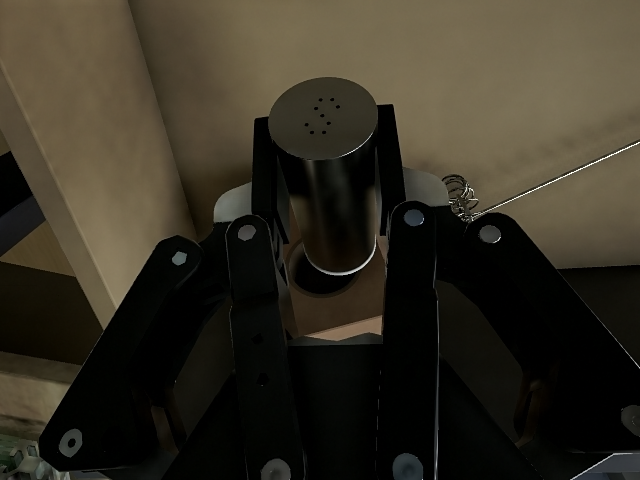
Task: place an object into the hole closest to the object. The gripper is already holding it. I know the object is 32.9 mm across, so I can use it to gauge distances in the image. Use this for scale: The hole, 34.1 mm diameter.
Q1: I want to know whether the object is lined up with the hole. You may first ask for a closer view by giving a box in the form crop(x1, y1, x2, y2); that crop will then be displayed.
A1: crop(180, 30, 540, 390)
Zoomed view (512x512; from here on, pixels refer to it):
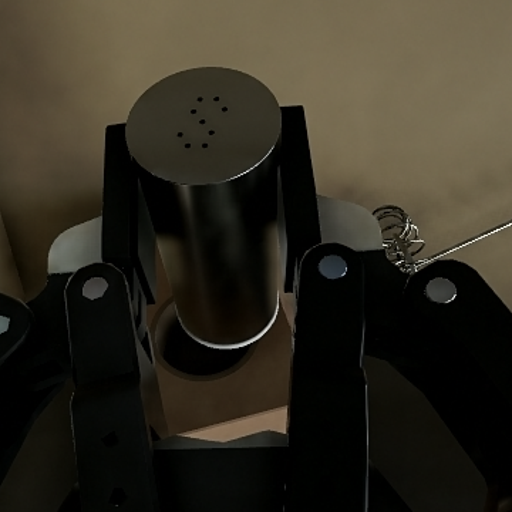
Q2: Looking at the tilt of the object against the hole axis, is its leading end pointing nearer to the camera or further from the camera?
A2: Further
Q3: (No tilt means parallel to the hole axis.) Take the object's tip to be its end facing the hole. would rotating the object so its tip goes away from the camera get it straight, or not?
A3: no
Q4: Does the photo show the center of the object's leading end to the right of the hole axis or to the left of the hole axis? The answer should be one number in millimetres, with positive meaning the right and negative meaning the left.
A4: +9.2
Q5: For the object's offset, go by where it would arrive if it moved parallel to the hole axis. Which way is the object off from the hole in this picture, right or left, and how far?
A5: Right, 9.2 mm
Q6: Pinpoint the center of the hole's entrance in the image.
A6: (204, 330)
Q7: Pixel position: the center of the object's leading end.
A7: (226, 302)
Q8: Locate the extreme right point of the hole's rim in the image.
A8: (252, 321)
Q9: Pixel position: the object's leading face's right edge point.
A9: (277, 292)
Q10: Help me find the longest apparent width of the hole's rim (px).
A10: 99
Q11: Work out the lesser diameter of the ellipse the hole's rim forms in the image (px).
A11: 84
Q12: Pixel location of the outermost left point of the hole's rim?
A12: (155, 340)
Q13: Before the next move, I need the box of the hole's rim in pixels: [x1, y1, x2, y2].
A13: [155, 289, 253, 375]
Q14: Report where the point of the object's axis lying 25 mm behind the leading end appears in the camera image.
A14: (221, 262)
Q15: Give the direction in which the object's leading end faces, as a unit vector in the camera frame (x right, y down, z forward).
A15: [0.11, 0.46, 0.88]
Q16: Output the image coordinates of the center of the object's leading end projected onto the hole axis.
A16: (198, 305)
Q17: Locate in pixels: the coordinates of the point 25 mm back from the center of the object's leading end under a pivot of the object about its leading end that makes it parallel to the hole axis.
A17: (219, 255)
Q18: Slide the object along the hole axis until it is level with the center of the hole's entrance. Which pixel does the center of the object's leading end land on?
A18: (230, 327)
